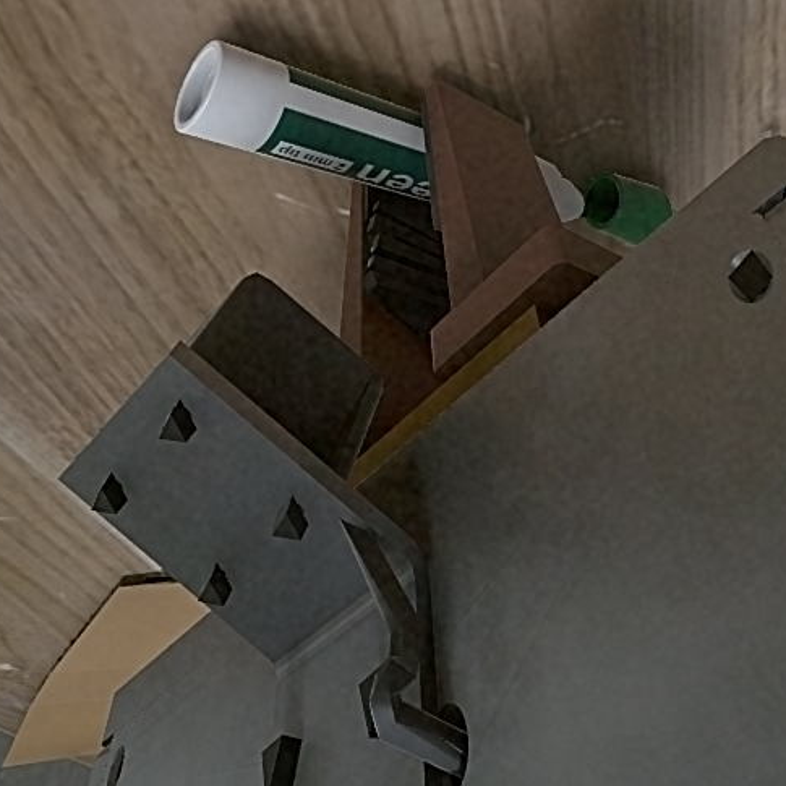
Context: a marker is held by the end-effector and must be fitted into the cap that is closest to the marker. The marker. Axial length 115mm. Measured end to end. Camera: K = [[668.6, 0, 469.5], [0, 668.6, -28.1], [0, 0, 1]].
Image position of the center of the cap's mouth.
(602, 200)
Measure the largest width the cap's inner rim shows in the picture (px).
46
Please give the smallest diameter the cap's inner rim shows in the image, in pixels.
32
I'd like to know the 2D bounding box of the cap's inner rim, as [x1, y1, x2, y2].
[585, 177, 618, 223]
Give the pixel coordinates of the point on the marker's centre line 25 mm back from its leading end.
(529, 190)
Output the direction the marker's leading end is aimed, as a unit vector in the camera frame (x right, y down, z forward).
[0.74, 0.40, 0.55]
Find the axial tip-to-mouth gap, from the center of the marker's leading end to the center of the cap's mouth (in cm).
0.13
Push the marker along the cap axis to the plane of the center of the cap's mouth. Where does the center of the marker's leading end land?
(594, 211)
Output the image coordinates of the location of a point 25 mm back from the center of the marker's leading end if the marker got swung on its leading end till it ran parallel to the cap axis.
(523, 186)
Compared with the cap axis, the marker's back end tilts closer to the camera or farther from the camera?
Closer
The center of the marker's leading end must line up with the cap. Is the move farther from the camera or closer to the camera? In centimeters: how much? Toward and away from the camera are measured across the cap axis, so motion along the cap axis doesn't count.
0.17 cm closer
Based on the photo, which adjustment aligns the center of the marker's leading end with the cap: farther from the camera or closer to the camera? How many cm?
0.17 cm closer
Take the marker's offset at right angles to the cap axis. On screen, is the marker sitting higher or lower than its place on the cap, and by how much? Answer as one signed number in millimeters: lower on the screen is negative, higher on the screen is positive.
-3.7 mm
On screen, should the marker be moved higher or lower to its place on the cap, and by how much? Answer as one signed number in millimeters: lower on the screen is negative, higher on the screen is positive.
+3.7 mm
